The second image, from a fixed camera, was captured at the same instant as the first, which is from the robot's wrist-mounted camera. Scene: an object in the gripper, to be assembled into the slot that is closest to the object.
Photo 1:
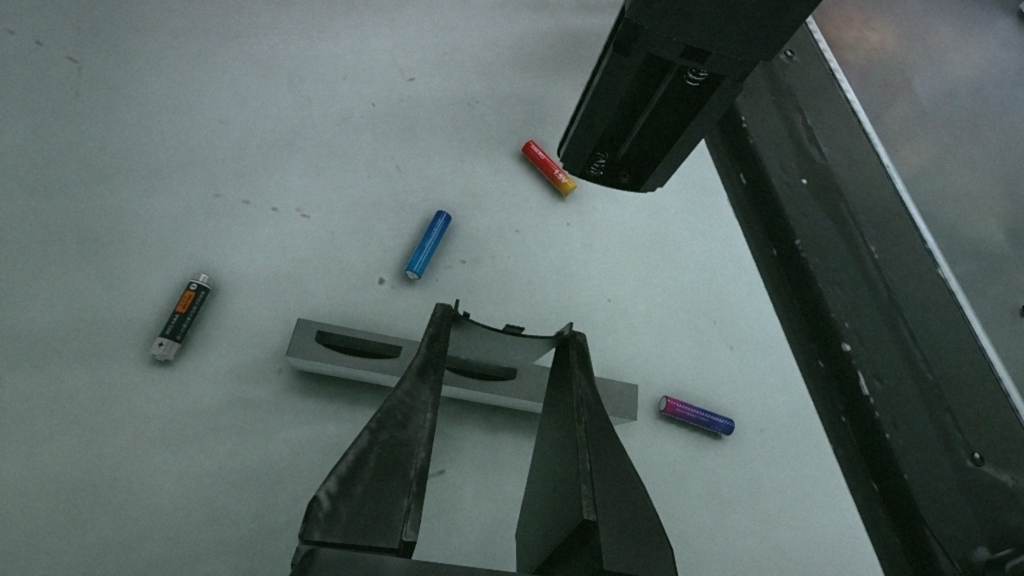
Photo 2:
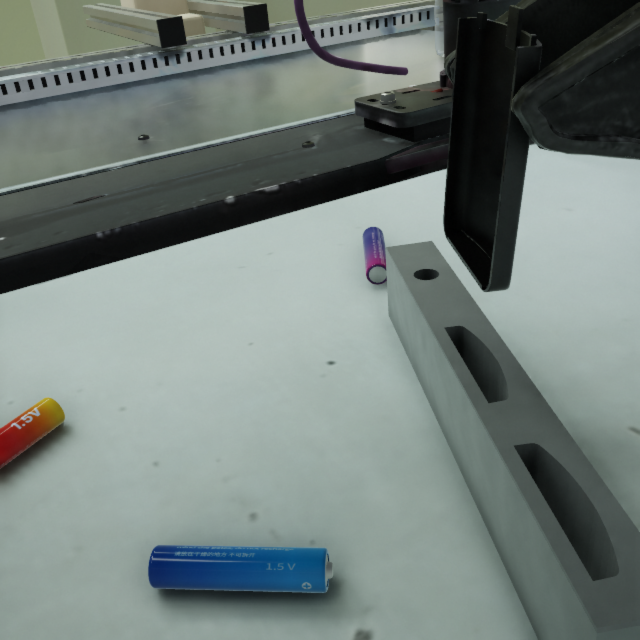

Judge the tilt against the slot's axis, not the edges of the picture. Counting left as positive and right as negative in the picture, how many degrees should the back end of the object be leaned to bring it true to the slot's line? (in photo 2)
4°
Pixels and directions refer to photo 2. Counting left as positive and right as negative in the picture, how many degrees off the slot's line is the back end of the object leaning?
-4°
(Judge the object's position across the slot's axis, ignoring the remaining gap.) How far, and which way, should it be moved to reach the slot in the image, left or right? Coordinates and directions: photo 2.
0.9 mm right
